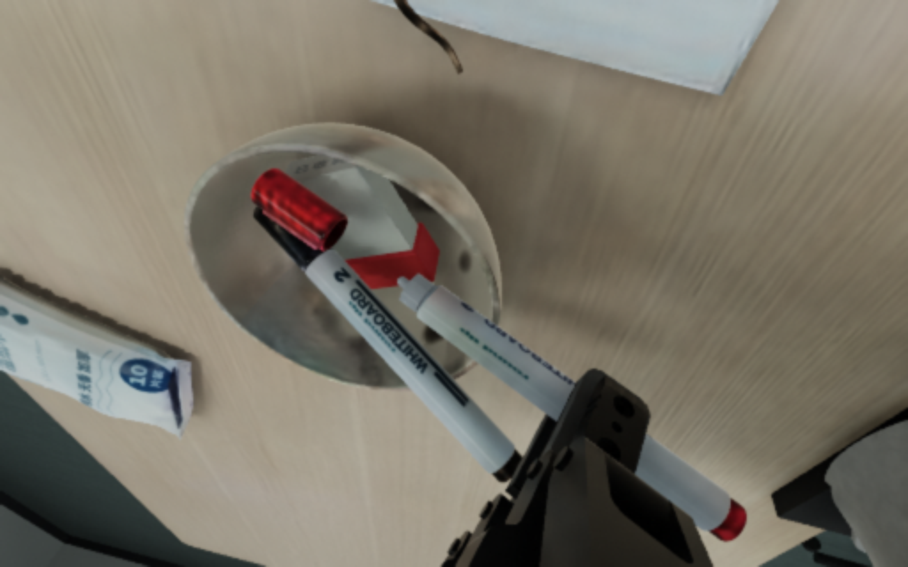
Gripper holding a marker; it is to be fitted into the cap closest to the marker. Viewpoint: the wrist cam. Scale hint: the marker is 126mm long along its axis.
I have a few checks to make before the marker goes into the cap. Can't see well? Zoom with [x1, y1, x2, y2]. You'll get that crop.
[270, 170, 510, 410]
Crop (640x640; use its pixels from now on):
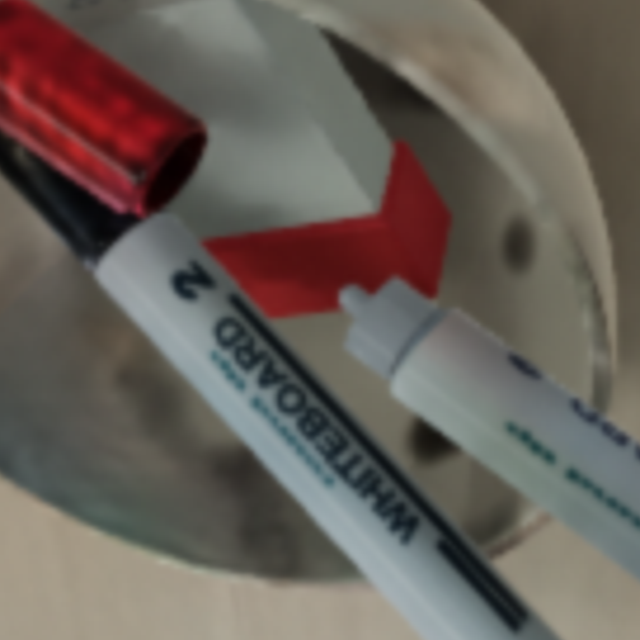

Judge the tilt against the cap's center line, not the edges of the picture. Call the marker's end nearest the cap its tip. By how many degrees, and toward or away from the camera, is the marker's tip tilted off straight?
7 degrees, away from the camera.

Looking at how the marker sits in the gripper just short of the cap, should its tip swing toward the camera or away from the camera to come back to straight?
Its tip should swing 7° toward the camera.

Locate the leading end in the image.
(341, 291)

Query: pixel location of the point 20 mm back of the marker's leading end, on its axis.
(465, 382)

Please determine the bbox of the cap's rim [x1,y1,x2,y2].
[144, 130, 206, 212]

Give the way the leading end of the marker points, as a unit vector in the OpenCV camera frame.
[-0.80, -0.58, 0.17]

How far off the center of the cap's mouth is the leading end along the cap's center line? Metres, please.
0.027 m

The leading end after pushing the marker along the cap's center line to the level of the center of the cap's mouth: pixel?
(173, 172)
